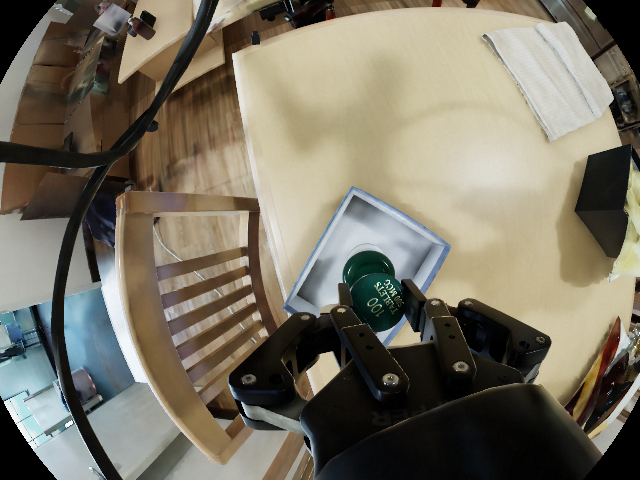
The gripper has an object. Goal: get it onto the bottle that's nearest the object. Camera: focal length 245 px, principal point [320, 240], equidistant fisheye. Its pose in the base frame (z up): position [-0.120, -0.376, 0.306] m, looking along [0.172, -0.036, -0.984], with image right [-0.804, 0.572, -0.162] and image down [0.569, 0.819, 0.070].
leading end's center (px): [374, 300]
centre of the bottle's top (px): [370, 283]
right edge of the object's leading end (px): [400, 295]
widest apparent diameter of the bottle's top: 37 px
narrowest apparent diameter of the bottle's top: 36 px
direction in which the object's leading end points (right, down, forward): [0.05, 0.16, 0.99]
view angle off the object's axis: 11°
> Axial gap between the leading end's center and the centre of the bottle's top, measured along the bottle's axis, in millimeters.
Unclear from nearly end-on: about 11 to 32 mm. A look from the side would settle it.
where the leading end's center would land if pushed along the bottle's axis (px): [372, 290]
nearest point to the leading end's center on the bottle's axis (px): [371, 293]
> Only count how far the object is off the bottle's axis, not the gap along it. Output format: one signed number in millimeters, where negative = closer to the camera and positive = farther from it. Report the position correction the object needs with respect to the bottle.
-5.9
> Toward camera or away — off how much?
5.9 mm away from the camera.
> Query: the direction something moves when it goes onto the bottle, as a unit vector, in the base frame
[0.00, 0.00, -1.00]
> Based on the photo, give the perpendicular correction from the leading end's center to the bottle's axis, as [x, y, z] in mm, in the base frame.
[-1.4, -5.8, 0.0]
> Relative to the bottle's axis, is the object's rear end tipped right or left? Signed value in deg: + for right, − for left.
+9
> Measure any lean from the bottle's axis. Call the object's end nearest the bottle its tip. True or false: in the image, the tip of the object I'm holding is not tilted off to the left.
False
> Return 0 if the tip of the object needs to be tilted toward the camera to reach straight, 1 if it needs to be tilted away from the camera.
0
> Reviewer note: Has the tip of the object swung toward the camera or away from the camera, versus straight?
The tip has swung 12° away from the camera.
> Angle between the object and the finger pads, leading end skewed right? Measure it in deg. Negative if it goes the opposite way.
0
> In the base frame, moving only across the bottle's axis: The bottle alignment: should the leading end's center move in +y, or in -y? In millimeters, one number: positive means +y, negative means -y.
-5.8
